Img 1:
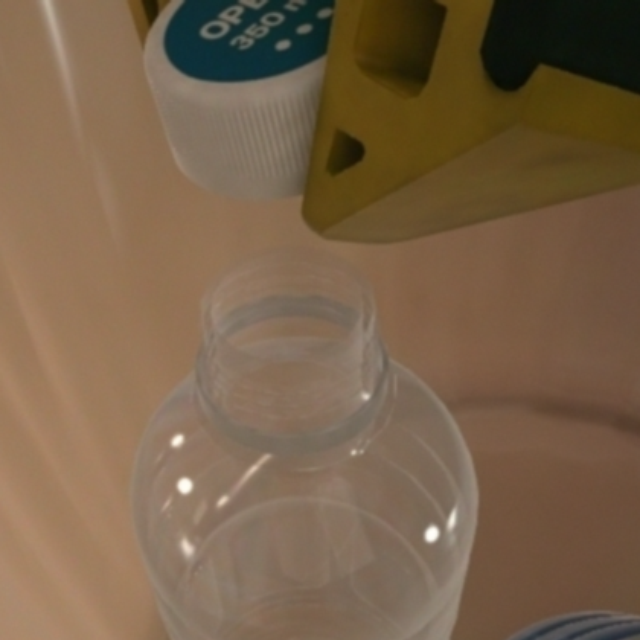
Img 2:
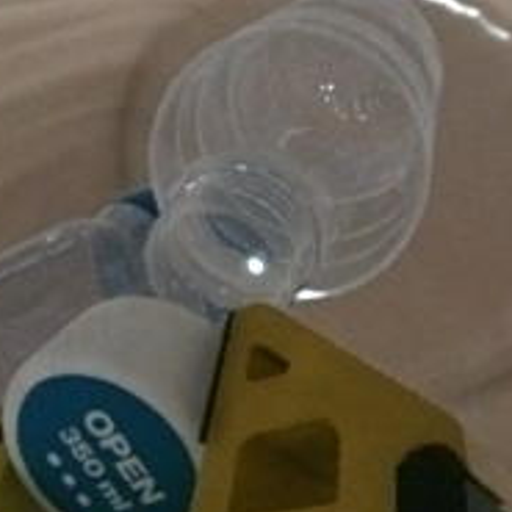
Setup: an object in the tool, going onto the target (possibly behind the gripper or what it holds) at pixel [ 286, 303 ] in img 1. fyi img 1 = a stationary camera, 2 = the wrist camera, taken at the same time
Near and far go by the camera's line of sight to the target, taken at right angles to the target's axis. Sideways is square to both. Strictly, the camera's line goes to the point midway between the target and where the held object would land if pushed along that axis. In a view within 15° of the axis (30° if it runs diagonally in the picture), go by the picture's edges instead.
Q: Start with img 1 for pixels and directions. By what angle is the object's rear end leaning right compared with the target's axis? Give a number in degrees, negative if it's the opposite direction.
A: -8.2

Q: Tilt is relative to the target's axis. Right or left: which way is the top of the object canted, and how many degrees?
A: Left, 8.2 degrees

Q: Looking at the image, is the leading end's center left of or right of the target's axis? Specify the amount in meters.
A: right, 0.002 m

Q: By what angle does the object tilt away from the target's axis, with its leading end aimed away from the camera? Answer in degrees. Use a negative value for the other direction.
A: 2.7

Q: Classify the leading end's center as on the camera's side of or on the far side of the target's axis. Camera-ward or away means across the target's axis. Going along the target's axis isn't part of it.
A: far side
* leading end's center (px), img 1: (288, 116)
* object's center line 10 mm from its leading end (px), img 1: (273, 48)
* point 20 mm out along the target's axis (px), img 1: (279, 197)
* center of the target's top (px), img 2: (215, 273)
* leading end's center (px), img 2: (156, 403)
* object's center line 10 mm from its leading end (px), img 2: (121, 444)
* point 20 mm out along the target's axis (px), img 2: (169, 341)
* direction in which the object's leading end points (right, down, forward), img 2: [0.40, -0.44, 0.80]
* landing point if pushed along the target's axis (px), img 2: (229, 286)
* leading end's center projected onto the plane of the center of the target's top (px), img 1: (298, 289)

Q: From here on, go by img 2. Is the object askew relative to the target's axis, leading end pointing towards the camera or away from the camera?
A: away

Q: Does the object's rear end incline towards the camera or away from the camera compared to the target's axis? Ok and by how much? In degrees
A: towards, 6.4 degrees
